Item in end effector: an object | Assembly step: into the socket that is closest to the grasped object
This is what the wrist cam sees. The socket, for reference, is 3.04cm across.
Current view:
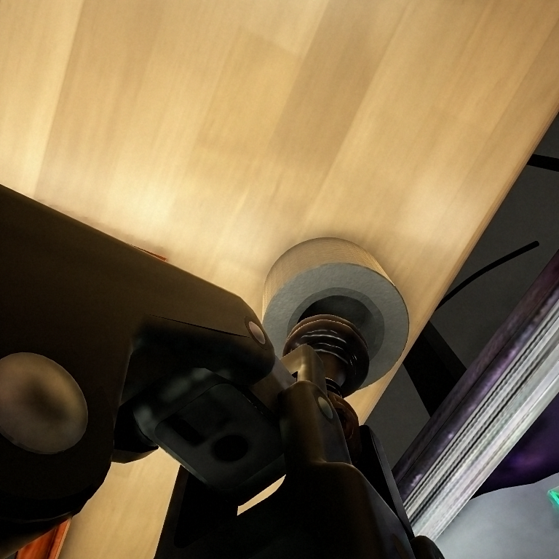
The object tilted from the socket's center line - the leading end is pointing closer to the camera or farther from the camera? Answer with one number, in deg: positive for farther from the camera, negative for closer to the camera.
5

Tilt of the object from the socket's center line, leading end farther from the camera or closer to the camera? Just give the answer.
farther

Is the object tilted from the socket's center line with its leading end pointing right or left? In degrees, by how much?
9° right

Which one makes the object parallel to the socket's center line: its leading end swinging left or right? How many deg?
9° left

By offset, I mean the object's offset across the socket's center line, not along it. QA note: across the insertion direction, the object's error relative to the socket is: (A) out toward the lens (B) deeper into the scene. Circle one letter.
A

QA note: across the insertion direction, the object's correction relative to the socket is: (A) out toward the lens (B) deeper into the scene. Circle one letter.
B

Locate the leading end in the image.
(326, 351)

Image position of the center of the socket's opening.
(335, 333)

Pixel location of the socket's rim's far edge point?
(345, 367)

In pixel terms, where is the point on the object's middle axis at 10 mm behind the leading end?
(324, 366)

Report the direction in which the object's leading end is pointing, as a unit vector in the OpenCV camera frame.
[0.15, -0.31, 0.94]

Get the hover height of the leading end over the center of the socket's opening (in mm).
16

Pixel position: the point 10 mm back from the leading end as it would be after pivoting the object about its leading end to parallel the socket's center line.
(330, 367)

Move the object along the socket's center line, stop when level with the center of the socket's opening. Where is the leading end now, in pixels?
(321, 329)

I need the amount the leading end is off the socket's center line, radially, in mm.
6
